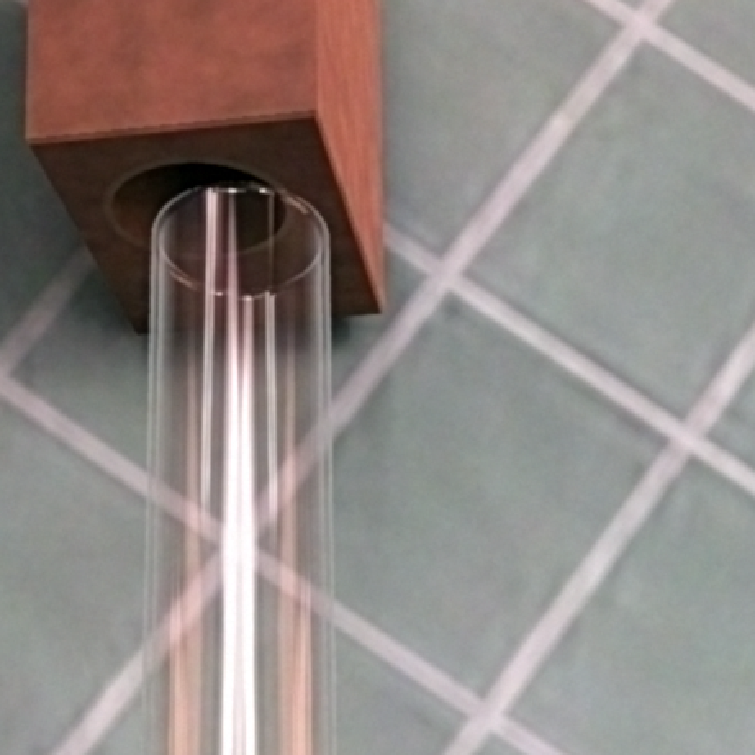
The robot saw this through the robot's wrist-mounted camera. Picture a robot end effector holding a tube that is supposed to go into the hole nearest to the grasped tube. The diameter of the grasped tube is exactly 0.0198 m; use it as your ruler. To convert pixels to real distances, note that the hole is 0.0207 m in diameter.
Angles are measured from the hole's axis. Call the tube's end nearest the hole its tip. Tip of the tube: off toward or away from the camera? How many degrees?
Away, 8°
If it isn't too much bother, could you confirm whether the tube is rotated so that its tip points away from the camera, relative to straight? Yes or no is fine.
Yes
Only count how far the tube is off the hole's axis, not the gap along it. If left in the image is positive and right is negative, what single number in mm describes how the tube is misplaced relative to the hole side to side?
-4.8 mm
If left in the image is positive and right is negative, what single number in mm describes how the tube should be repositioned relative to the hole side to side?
+4.8 mm
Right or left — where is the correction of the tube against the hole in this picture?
Left
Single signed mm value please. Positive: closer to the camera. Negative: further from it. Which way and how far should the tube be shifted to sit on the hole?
-12.4
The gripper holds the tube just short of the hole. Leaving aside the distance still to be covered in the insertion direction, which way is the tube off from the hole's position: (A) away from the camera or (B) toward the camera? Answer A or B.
B
